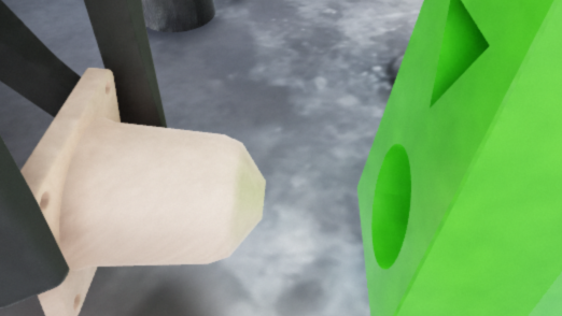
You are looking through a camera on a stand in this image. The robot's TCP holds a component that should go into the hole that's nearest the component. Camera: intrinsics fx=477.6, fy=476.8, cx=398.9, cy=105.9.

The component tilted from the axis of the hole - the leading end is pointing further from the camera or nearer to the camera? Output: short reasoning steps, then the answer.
If it were straight, the component would be seen about 87° from end-on
It's seen about 90° from end-on
Its rear end leans 90 - 87 = 3° further from the camera, so its leading end points nearer to the camera
So: nearer

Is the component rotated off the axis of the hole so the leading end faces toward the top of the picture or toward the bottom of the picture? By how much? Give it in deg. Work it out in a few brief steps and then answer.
Leading end at (263, 199)
30 mm back along its center line: (129, 193)
If it were straight, that would be at (129, 185)
The difference has a component of 8.1 px toward the bottom of the picture
At about 4.48 px/mm, that's 8.1 / 4.48 = 1.8 mm
Its rear end leans asin(1.8 / 30) = 3° that way, so its leading end points toward the top of the picture
So: 3 degrees up

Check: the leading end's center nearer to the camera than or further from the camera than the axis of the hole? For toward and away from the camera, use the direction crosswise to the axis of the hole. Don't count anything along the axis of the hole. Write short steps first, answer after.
Leading end at (263, 199), hole at (389, 204)
Gap along the axis ≈ 32.0 mm
Pushed straight in, it lands at (386, 212)
Its miss has a component of 1.9 px further from the camera
Scale that way ≈ 1.11 px/mm
Offset = 1.9 / 1.11 = 1.7 mm
So: further
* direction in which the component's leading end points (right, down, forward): [0.96, 0.10, 0.25]
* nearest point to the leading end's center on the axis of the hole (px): (265, 190)
